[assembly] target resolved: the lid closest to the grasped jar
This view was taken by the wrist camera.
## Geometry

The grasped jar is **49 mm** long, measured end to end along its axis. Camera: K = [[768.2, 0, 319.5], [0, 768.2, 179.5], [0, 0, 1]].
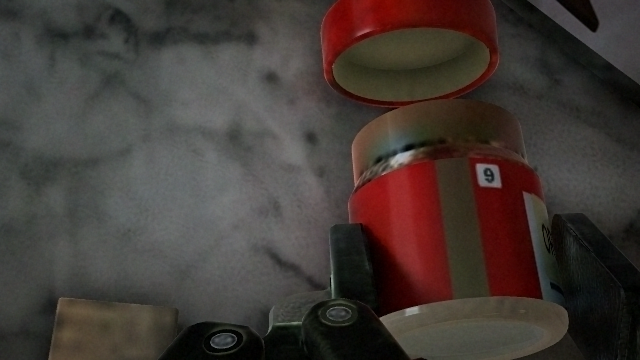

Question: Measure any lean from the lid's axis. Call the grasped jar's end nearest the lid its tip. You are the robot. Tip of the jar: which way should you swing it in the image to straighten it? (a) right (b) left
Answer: a

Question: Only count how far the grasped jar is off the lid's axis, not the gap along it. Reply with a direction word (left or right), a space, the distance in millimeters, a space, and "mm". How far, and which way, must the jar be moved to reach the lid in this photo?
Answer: left 4 mm

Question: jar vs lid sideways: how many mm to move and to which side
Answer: 4 mm, left

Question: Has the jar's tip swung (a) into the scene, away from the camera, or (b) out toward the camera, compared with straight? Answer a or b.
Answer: a

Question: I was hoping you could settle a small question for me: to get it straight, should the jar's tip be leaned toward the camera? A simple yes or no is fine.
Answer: Yes

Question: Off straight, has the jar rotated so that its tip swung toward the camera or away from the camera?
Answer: Away from the camera
